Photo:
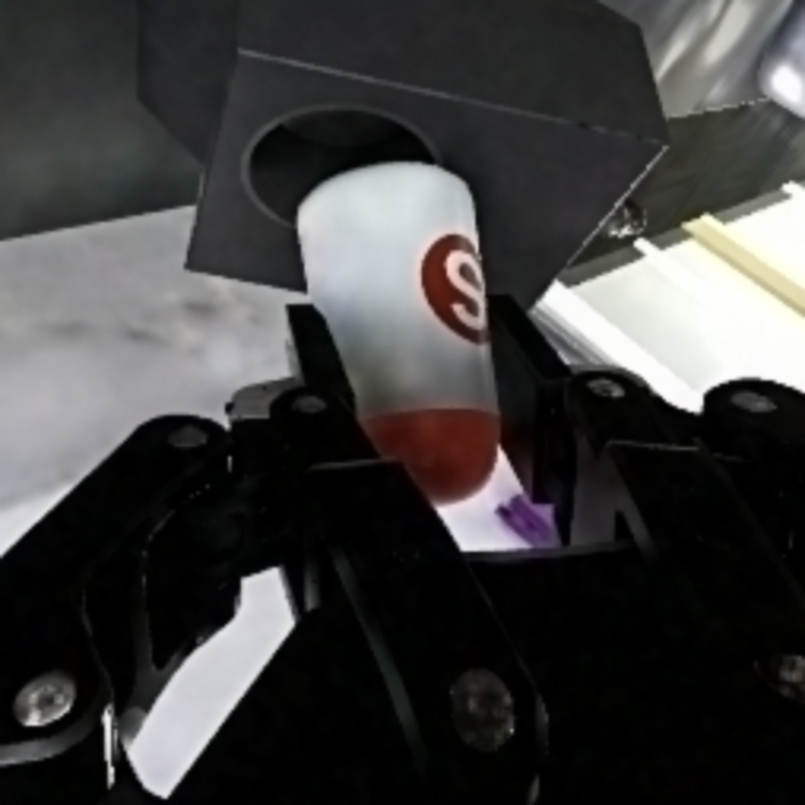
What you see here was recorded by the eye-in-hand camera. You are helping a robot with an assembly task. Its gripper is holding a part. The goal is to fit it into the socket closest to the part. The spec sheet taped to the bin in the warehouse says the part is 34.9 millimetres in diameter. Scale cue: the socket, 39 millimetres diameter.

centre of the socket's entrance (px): (340, 176)
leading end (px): (381, 198)
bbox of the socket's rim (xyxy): [248, 109, 436, 234]
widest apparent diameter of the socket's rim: 188 px
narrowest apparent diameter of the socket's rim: 124 px
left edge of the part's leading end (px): (299, 206)
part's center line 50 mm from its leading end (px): (418, 449)
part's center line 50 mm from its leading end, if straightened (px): (378, 427)
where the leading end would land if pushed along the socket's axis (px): (381, 172)
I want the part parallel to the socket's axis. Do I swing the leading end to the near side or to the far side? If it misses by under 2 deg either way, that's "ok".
far side
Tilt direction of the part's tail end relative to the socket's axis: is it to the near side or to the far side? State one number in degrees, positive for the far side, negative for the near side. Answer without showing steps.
13
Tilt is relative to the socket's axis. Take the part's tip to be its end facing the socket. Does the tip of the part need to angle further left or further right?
Further right
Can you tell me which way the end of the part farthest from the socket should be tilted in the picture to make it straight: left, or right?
Left
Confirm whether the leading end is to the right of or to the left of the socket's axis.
right
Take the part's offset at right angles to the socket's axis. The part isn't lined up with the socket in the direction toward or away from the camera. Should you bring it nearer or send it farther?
Farther
